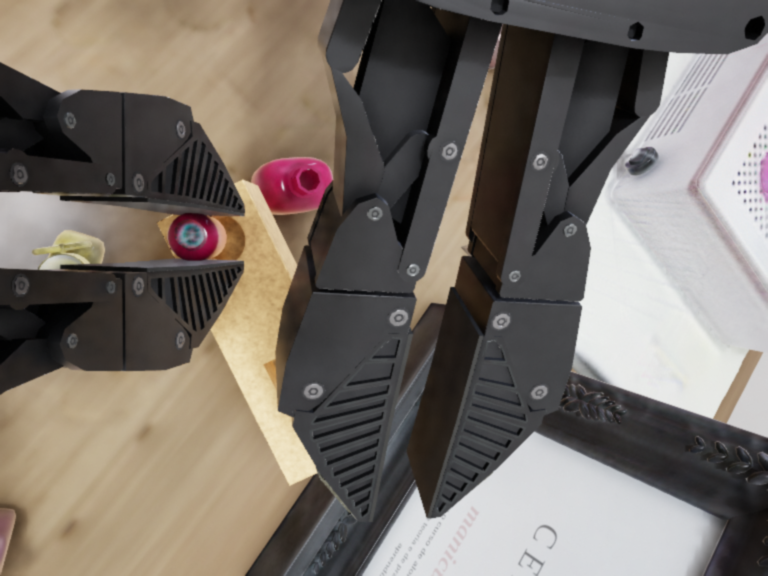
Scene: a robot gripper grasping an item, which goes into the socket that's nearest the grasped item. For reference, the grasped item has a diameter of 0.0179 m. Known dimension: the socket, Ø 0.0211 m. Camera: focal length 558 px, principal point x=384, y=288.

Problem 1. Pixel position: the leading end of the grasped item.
x=204, y=237
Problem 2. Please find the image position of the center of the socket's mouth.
x=220, y=240
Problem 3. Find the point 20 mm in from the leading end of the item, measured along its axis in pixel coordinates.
x=197, y=237
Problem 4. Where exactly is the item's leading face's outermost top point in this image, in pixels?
x=204, y=215
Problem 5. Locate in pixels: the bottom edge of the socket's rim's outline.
x=220, y=265
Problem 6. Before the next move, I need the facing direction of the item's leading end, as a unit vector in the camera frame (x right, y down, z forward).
[-0.20, -0.08, 0.98]
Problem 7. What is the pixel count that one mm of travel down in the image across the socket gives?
2.4
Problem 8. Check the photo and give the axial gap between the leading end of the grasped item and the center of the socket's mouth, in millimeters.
5.4
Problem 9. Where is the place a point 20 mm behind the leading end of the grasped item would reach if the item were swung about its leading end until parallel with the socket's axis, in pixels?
x=185, y=236
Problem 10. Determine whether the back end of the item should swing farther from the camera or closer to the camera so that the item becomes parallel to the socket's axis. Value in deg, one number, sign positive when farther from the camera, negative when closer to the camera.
13
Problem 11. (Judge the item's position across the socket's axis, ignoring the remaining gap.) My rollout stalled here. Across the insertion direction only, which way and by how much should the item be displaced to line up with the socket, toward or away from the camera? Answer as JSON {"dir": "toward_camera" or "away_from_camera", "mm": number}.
{"dir": "toward_camera", "mm": 5.0}
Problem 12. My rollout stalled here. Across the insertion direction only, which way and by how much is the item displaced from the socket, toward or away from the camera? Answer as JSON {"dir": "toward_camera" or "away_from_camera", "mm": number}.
{"dir": "away_from_camera", "mm": 5.0}
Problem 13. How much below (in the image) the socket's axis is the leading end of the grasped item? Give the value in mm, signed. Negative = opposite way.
-1.0
